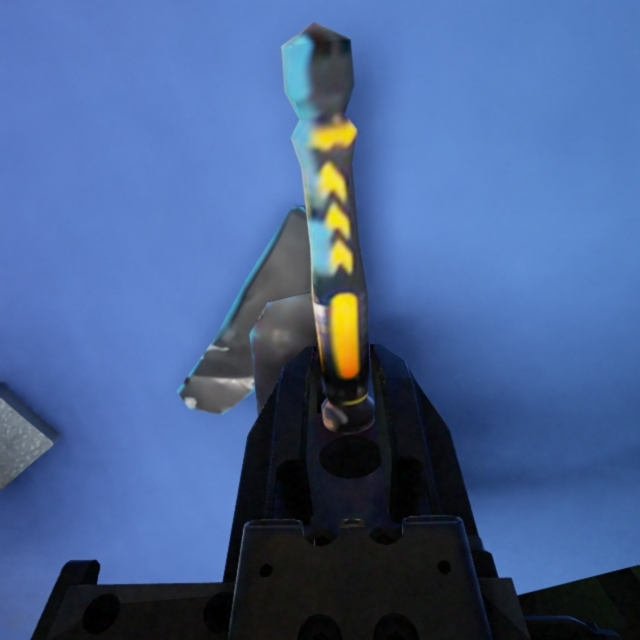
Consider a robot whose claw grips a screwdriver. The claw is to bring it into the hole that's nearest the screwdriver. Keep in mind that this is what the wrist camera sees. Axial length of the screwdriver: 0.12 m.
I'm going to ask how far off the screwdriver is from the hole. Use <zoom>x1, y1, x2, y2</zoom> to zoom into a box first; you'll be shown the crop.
<zoom>260, 280, 540, 560</zoom>
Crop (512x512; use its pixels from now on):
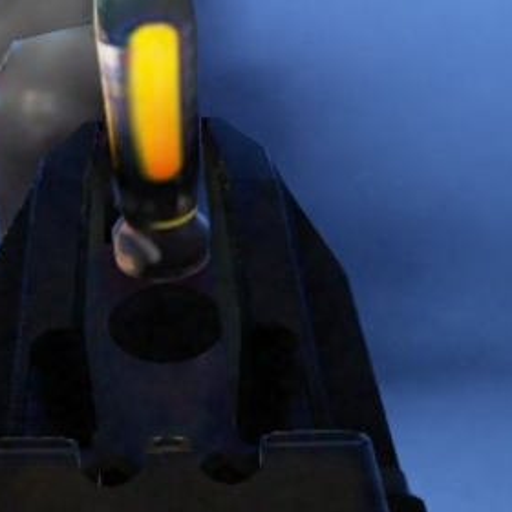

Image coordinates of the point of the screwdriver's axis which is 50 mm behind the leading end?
[144, 45]

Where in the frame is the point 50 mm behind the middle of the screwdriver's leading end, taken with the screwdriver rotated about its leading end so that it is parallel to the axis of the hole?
[149, 45]

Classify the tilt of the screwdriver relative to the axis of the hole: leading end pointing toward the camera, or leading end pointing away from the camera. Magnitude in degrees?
0°

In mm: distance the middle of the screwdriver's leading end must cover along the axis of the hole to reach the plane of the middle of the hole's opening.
6.8 mm

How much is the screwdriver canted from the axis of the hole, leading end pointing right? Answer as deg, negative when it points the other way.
1

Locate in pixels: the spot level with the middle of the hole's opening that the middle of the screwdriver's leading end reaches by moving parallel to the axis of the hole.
[163, 277]

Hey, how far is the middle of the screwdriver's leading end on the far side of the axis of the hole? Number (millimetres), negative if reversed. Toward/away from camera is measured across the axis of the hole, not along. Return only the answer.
10.8

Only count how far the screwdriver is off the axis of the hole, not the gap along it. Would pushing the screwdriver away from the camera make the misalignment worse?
Yes

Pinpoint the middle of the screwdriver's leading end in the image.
[162, 254]

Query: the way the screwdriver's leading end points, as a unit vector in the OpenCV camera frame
[0.10, 0.81, 0.59]
